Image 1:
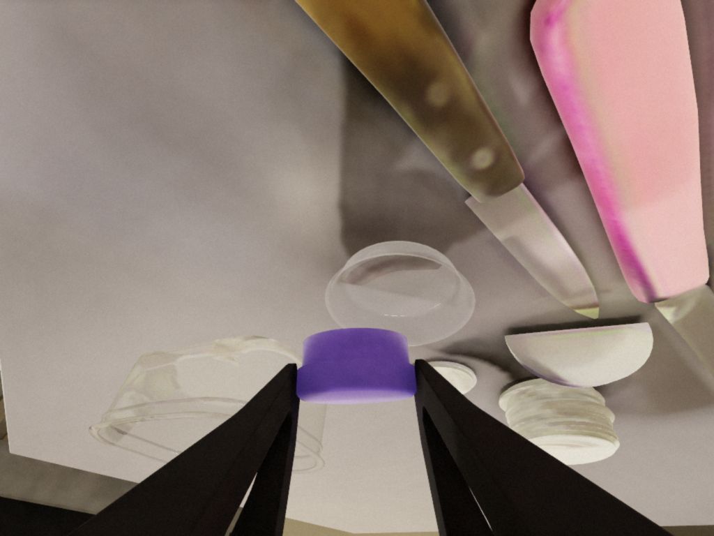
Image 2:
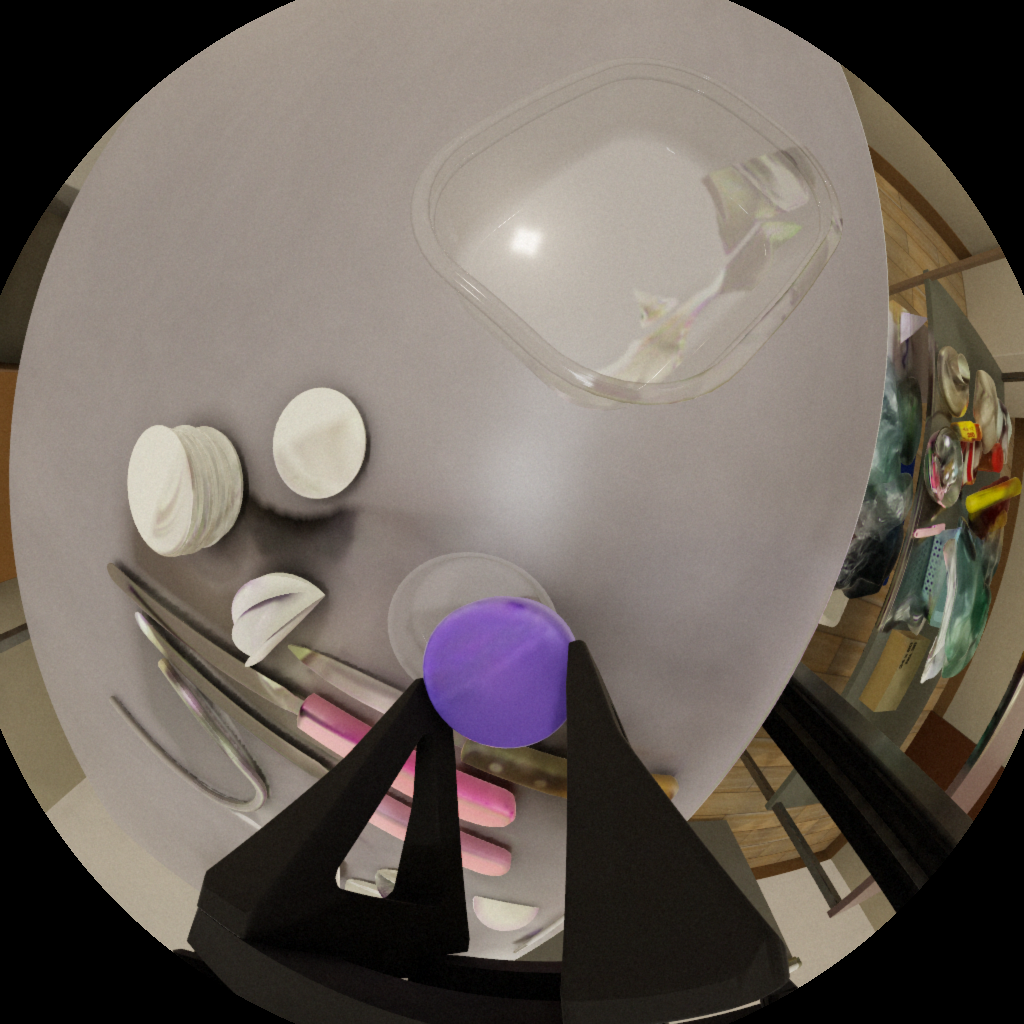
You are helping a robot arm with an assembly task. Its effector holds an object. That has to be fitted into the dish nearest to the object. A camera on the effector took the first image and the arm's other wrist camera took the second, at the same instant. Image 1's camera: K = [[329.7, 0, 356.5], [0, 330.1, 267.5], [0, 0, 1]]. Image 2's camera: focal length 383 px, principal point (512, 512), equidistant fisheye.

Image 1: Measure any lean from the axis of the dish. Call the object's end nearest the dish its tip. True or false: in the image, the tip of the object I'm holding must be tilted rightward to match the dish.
True
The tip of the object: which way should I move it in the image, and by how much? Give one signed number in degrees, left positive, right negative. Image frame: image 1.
-7°
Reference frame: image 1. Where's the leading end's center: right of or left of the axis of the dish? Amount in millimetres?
15 mm left
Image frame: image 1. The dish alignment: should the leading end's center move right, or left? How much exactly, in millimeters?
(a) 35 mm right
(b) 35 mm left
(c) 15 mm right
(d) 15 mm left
c
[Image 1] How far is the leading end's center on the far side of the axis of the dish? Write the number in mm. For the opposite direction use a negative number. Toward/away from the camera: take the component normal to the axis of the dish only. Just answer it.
-2
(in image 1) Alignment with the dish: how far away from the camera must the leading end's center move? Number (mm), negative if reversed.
2
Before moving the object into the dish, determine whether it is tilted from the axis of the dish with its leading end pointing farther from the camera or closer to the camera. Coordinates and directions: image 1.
Closer
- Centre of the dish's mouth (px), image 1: (397, 306)
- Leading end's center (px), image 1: (355, 343)
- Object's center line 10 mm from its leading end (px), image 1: (356, 371)
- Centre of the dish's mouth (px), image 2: (471, 636)
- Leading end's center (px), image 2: (513, 659)
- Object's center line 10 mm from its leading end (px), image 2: (504, 670)
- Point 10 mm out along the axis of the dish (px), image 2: (467, 650)
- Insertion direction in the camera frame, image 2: [0.04, -0.15, 0.99]
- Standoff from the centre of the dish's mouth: 20 mm
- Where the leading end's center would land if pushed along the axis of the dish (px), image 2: (515, 629)
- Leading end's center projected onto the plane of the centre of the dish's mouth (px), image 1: (360, 299)
